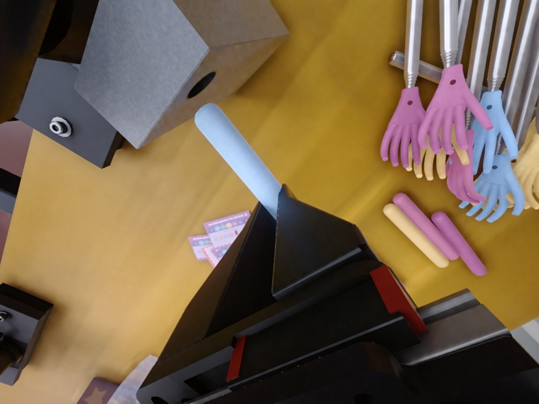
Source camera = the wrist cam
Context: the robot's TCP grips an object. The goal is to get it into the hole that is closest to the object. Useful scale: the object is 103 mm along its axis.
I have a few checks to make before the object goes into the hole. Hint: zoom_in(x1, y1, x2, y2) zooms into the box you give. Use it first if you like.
zoom_in(110, 50, 280, 220)
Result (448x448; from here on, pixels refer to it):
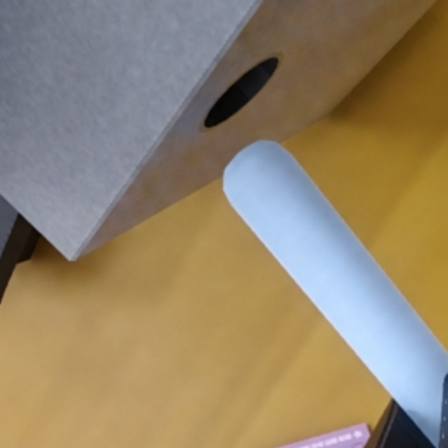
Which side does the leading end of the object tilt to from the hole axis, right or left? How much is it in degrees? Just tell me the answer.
1° right
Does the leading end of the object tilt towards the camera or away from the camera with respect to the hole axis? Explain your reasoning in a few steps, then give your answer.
Leading end at (240, 153)
50 mm back along its center line: (421, 375)
If it were straight, that would be at (424, 368)
The difference has a component of 4.1 px towards the camera
At about 1.47 px/mm, that's 4.1 / 1.47 = 2.8 mm
Its tail end leans asin(2.8 / 50) = 3° that way, so its leading end points away from the camera
=> Away
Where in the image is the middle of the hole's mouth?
(241, 93)
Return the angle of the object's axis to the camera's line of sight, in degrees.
78
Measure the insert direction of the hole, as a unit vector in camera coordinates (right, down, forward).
[-0.63, -0.71, -0.32]
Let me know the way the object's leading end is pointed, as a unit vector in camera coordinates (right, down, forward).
[-0.62, -0.74, -0.26]
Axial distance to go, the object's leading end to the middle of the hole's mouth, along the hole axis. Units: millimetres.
6.5 mm
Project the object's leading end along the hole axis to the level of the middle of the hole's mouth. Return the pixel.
(212, 120)
